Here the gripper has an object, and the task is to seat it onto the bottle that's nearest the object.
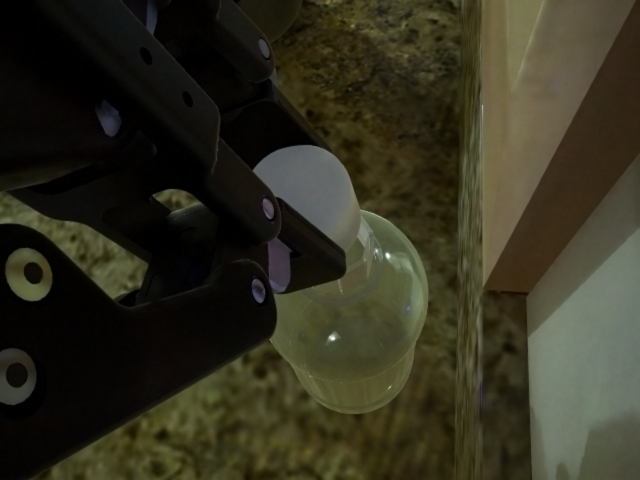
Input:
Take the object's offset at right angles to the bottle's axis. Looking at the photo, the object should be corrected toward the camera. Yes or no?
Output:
Yes
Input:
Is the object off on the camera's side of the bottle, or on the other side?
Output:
the other side
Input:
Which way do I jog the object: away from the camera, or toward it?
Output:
toward
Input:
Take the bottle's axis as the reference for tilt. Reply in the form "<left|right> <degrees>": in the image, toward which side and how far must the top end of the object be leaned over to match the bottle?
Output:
right 5.5
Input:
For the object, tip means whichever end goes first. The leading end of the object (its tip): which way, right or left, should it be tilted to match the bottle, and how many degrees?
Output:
Left, 5.5°
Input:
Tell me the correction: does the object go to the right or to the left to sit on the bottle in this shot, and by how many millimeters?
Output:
To the right, 5.1 millimeters
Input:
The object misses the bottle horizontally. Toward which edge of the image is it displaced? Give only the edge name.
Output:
left
